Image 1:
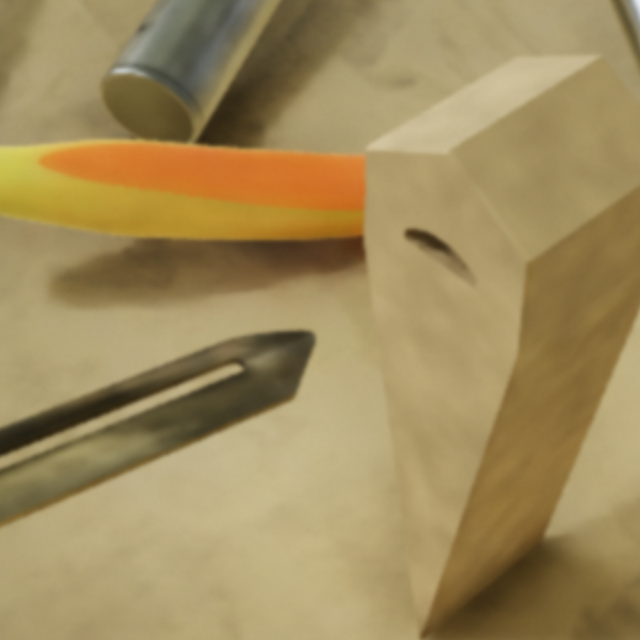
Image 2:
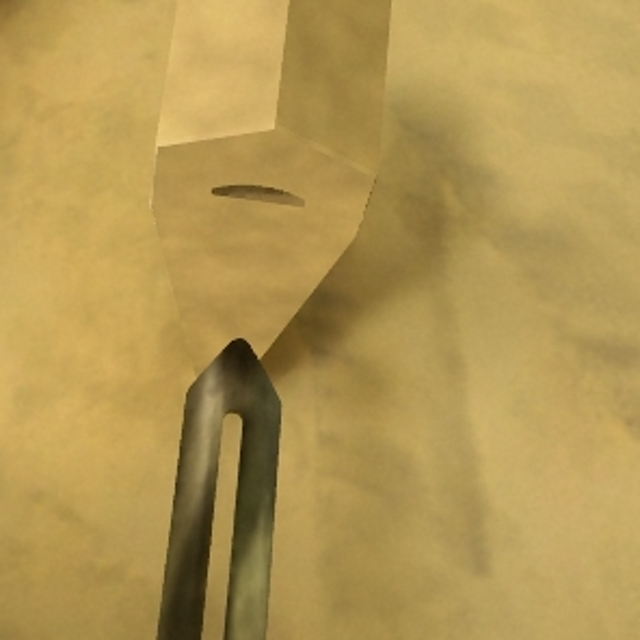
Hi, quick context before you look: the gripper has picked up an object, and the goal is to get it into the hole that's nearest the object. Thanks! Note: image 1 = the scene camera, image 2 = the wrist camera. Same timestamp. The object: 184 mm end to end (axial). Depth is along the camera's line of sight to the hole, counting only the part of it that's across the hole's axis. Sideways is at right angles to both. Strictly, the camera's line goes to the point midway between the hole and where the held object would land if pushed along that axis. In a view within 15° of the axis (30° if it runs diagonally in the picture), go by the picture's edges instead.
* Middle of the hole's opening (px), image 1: (440, 251)
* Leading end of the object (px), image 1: (313, 336)
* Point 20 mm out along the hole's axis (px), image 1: (295, 347)
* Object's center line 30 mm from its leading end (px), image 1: (59, 449)
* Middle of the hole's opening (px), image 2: (260, 193)
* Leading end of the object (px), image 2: (240, 340)
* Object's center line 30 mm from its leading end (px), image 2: (210, 600)
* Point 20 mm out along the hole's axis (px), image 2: (240, 361)
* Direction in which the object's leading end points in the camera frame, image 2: [0.08, -0.75, 0.65]
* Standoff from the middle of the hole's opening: 17.5 mm
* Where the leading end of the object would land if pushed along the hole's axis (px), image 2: (257, 194)
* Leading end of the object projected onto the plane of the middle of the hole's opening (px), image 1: (439, 252)
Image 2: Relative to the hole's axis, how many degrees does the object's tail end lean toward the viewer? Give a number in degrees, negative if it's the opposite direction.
13
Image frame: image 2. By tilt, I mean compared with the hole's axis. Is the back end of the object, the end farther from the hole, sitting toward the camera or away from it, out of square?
Toward the camera
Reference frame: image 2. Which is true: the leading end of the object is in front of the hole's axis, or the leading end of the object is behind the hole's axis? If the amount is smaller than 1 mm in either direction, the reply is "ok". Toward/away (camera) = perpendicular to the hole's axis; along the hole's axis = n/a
ok
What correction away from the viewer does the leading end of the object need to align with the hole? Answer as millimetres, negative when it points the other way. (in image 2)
-0.3
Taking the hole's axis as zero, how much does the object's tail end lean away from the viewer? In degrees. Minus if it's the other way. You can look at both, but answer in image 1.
-10
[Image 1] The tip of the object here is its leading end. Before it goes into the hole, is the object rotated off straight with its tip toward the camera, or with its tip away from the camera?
It's rotated with its tip away from the camera.
